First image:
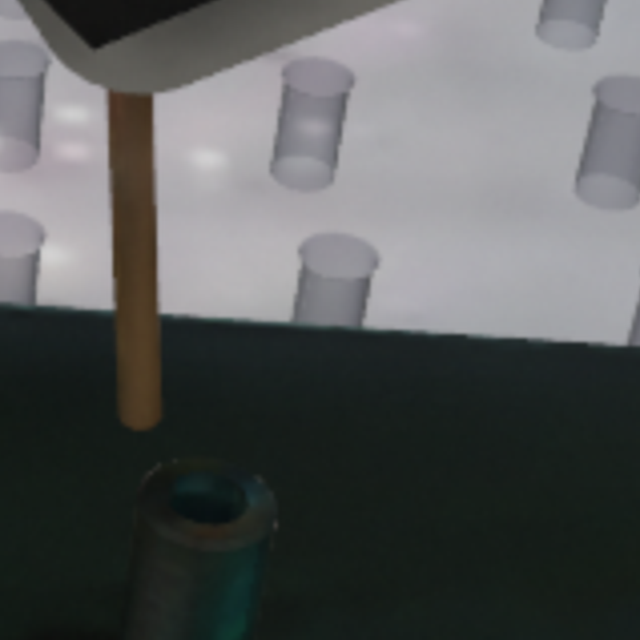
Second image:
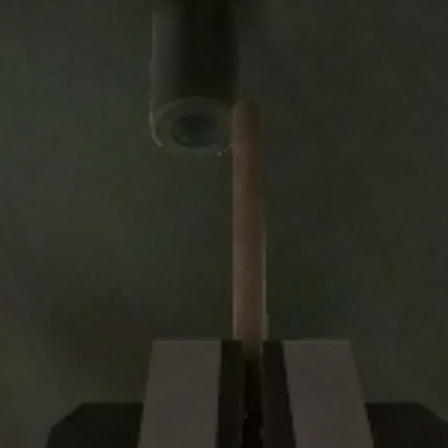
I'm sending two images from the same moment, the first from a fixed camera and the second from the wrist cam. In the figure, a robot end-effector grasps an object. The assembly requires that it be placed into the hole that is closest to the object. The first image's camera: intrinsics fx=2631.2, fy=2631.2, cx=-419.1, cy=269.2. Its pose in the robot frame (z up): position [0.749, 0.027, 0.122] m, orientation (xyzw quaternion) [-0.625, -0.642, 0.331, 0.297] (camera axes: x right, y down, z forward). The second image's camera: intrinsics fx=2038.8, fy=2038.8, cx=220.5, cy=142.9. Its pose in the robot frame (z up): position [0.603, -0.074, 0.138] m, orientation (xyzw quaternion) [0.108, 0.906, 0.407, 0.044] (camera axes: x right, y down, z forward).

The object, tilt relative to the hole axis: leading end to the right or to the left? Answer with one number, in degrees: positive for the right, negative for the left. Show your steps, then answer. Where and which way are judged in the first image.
Leading end at (140, 418)
20 mm back along its center line: (131, 136)
If it were straight, that would be at (176, 138)
The difference has a component of 44.3 px to the left
At about 18.75 px/mm, that's 44.3 / 18.75 = 2.4 mm
Its rear end leans asin(2.4 / 20) = 7° that way, so its leading end points to the right
Answer: 7

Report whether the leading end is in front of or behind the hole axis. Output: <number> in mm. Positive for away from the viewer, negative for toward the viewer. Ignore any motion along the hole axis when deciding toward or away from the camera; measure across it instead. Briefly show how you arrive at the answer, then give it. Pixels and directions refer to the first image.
The first image: leading end at (140, 418), hole at (207, 498)
The second image: leading end at (246, 108), hole at (196, 130)
Let g be the gap along the axis, d the offset away from the first image's camera, and s the offset to the right in the first image
s ≈ -4.4 mm
In the first image it looks 4.0 mm out along the axis: 0.75 g + 0.66 d + 0.01 s = 4.0
In the second image it looks 4.3 mm across the axis (right is positive): 1.0 d + 0.02 s = 4.3
Solving: g = 1.5 mm, d = 4.4 mm
Answer: 4.4
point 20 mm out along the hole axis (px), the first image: (249, 217)
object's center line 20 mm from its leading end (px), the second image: (249, 275)
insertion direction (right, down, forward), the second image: [-0.01, -0.75, 0.66]
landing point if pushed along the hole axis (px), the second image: (246, 96)
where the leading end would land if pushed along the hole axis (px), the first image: (137, 437)

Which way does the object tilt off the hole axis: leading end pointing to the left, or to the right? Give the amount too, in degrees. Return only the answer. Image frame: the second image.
0 degrees
